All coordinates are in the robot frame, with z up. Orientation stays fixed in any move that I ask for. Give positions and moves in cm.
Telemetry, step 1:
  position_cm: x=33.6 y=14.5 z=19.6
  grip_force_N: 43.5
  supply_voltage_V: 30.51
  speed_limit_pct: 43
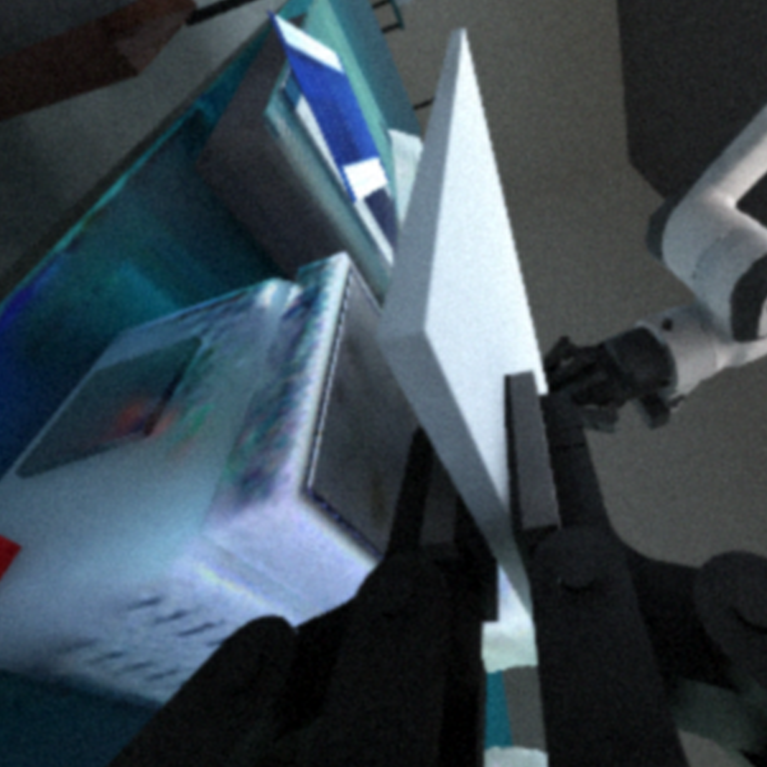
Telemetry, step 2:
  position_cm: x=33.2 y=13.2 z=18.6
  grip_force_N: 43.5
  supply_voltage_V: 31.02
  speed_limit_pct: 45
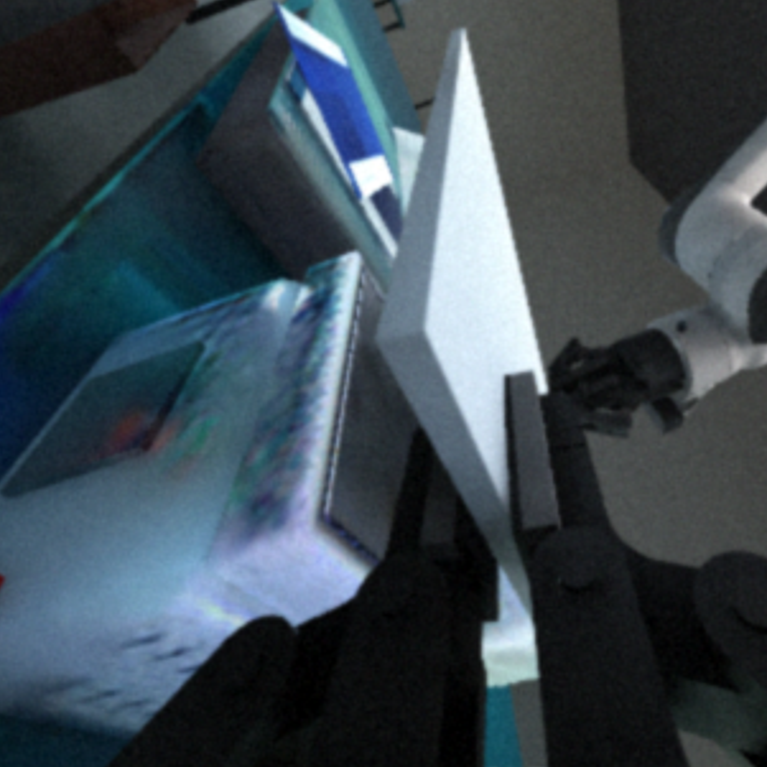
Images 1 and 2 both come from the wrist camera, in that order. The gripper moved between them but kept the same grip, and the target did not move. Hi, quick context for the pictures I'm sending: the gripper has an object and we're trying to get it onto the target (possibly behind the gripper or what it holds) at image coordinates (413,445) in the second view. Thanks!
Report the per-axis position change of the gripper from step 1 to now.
x=-0.4 y=-1.3 z=-1.0
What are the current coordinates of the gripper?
x=33.2 y=13.2 z=18.6
